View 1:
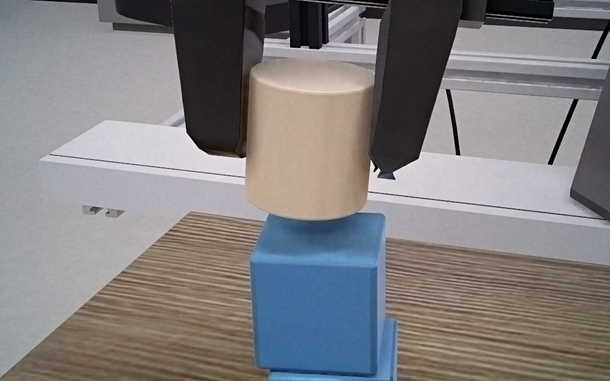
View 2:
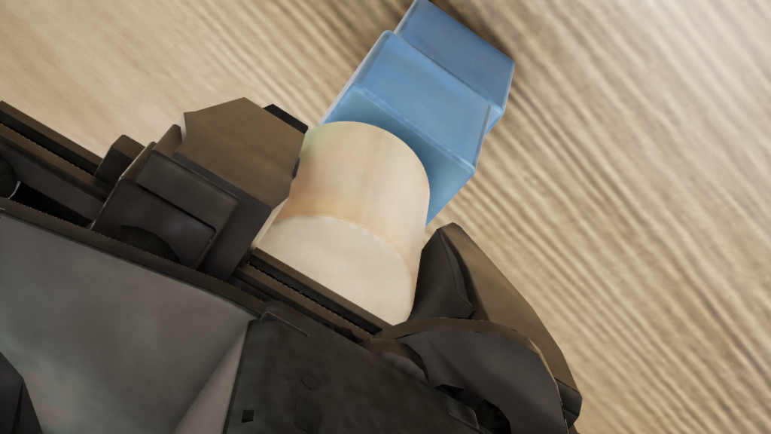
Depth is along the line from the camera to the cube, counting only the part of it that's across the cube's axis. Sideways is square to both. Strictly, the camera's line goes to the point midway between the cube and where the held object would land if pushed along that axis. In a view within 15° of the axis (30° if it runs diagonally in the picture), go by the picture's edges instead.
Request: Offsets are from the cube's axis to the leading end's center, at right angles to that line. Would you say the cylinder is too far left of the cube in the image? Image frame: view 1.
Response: Yes

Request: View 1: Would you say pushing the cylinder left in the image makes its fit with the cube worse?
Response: Yes

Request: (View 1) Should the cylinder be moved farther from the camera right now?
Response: No

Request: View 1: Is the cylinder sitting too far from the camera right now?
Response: Yes

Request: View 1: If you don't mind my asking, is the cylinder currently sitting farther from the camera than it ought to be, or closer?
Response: farther

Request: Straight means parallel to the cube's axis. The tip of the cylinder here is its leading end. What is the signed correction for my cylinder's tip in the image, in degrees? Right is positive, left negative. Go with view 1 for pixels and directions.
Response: 5.4°
